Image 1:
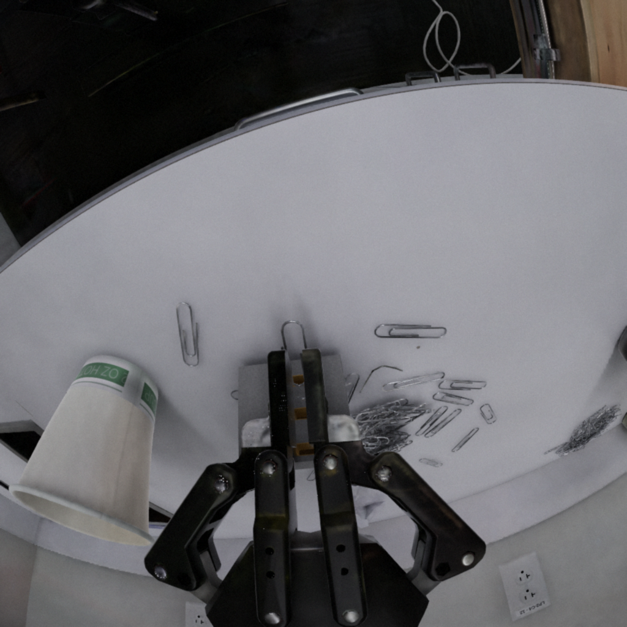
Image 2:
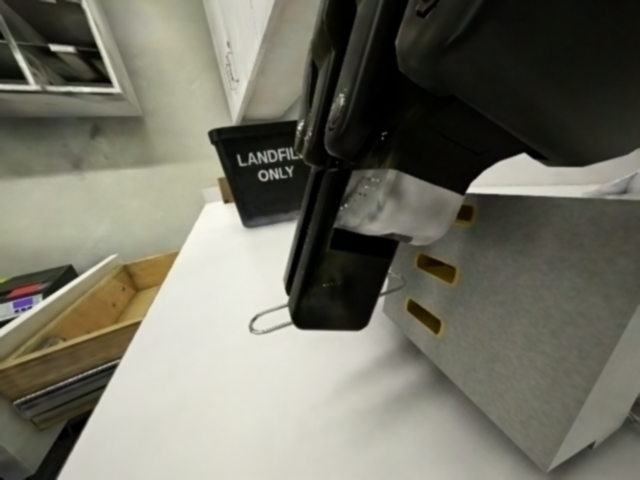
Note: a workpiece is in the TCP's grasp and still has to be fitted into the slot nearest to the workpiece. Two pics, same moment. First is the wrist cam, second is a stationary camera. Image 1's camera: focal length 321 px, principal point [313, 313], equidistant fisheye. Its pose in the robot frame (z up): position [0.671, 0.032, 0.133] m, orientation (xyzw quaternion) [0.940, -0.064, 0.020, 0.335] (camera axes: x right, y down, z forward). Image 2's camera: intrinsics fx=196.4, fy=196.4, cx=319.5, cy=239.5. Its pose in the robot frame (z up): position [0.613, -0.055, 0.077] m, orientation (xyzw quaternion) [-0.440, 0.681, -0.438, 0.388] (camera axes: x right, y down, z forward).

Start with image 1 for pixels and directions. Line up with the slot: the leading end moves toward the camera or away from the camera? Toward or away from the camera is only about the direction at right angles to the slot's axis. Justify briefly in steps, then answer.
Image 1: leading end at [303, 399], slot at [307, 412]
Image 2: leading end at [402, 276], slot at [434, 267]
Let g be the gap along the axis, d the offset away from image 1's camera, and s the offset to the right in image 1
s ≈ 0.4 mm
In image 1 it looks 6.9 mm out along the axis: 0.34 g + 0.94 d = 6.9
In image 2 it looks 9.3 mm out along the axis: 0.66 g + 0.18 d + 0.73 s = 9.3
Solving: g = 12.9 mm, d = 2.7 mm
Answer: Toward
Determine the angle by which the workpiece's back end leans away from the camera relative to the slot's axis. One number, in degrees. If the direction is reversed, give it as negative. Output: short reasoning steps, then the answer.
Leading end at [303, 399]
30 mm back along its center line: [295, 356]
If it were straight, that would be at [295, 372]
The difference has a component of 16.5 px away from the camera
At about 2.16 px/mm, that's 16.5 / 2.16 = 7.6 mm
Its back end leans asin(7.6 / 30) = 15° that way, so its leading end points toward the camera
Answer: 15
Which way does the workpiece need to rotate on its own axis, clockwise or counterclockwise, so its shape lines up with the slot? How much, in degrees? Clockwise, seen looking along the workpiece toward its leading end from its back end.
Counterclockwise, 1 degree
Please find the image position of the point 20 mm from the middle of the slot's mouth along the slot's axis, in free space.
[302, 399]
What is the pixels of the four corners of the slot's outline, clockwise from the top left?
[292, 409], [321, 405], [322, 416], [293, 419]
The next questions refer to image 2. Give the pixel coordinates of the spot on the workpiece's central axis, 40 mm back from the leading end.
[281, 317]
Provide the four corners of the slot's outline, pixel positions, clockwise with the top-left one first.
[419, 252], [457, 267], [452, 285], [415, 266]
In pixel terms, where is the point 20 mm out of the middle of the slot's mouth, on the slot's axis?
[385, 269]
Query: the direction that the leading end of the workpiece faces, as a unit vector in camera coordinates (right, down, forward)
[0.94, -0.24, 0.23]
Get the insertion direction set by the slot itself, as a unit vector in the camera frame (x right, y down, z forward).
[0.95, 0.01, 0.32]
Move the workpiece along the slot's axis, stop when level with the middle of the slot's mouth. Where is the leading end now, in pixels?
[432, 274]
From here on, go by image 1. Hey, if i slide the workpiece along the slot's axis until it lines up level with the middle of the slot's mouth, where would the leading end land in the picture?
[306, 408]
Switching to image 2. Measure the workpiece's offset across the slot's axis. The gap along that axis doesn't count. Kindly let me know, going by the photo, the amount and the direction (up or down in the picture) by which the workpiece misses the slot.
Down, 2.5 mm
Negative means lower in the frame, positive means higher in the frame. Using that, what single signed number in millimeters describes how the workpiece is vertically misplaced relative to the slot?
-2.5 mm
